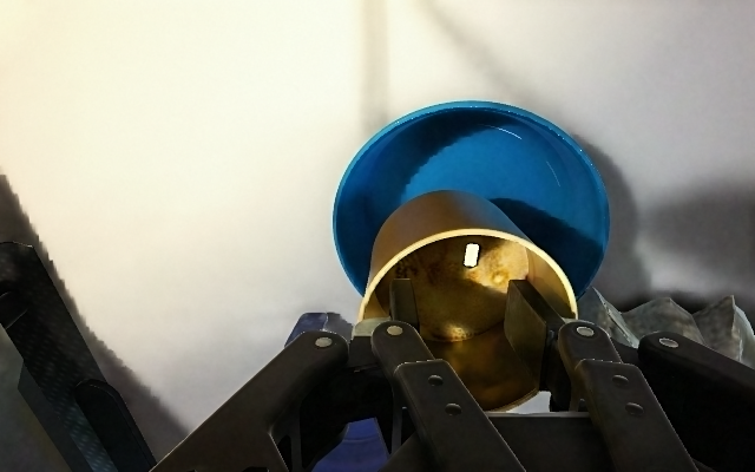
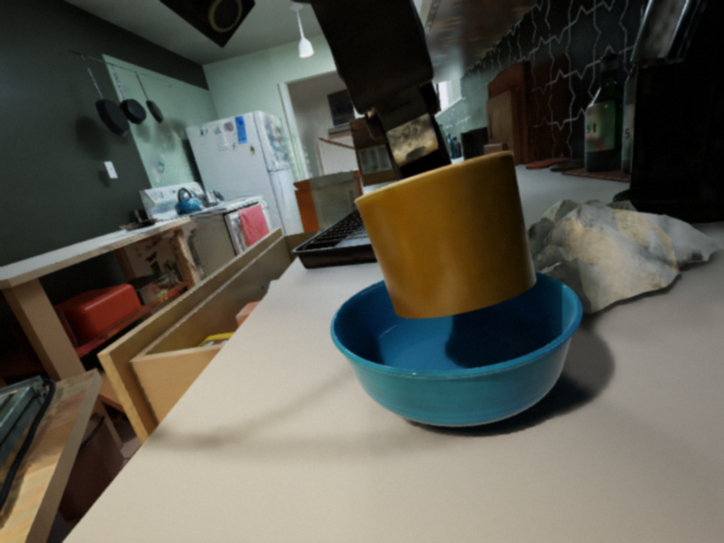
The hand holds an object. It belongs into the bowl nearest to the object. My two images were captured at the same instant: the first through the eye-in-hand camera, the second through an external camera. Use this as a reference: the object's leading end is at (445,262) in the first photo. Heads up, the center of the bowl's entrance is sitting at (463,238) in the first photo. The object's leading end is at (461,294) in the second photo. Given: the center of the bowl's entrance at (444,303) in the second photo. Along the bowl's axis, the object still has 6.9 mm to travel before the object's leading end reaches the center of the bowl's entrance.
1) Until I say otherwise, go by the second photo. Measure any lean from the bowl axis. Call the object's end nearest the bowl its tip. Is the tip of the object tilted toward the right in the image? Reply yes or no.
yes
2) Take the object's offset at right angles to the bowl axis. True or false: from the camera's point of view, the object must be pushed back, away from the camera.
True
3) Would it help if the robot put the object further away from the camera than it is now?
Yes
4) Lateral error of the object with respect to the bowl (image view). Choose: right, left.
Right
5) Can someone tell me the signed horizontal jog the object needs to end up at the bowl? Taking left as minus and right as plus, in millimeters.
-8.5 mm
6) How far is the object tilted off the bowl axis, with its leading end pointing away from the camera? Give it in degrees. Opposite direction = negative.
-9
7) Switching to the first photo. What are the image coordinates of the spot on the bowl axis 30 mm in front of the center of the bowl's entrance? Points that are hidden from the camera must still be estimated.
(463,276)
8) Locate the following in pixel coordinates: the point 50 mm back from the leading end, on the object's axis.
(464,325)
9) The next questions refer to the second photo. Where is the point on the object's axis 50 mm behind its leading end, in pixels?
(434,190)
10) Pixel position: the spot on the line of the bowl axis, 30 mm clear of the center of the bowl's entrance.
(436,246)
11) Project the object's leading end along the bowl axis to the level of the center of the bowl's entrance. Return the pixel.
(462,307)
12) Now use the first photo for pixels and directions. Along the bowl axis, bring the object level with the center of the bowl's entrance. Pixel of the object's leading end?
(446,254)
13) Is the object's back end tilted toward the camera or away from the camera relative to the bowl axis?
Toward
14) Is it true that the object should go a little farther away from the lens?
No
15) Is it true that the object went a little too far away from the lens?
Yes
